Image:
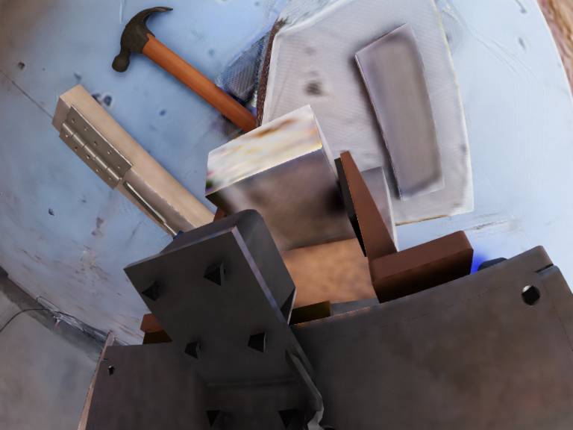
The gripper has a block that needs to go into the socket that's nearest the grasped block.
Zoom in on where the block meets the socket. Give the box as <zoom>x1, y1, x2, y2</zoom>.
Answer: <zoom>180, 70, 440, 330</zoom>
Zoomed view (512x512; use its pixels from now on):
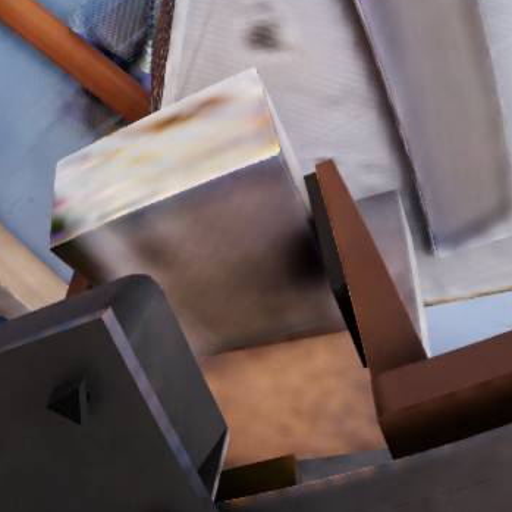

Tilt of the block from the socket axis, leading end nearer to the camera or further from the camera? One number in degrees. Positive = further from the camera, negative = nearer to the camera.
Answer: 18

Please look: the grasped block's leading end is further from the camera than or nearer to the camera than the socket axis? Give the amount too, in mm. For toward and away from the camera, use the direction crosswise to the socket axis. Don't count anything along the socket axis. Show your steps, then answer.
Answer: Leading end at [260, 304], socket at [272, 306]
Gap along the axis ≈ 4.5 mm
Pushed straight in, it lands at [266, 314]
Its miss has a component of 3.8 px nearer to the camera
Scale that way ≈ 2.18 px/mm
Offset = 3.8 / 2.18 = 1.7 mm
=> Nearer, 1.7 mm

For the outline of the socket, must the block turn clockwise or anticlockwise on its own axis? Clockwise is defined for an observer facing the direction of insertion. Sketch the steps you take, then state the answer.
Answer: Across its leading end, its midline runs from [184, 328] to [340, 277]
Matched to the socket, that would run from [184, 317] to [342, 289]
So it's rolled about 9° anticlockwise
=> Clockwise

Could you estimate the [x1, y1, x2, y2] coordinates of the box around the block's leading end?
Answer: [181, 240, 352, 367]

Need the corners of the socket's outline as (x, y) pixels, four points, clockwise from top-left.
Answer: [200, 290], [358, 250], [363, 327], [182, 363]

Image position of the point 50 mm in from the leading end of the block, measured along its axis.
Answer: [185, 202]

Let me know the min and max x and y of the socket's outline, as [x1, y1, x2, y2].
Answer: [182, 250, 363, 363]

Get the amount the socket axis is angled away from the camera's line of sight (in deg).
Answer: 50 degrees

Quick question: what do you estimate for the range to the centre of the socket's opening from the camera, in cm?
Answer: 16.6 cm

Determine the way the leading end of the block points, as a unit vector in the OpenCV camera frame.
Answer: [0.40, 0.47, 0.79]

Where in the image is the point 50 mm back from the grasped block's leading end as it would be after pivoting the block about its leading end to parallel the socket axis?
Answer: [180, 162]

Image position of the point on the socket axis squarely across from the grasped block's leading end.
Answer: [266, 296]
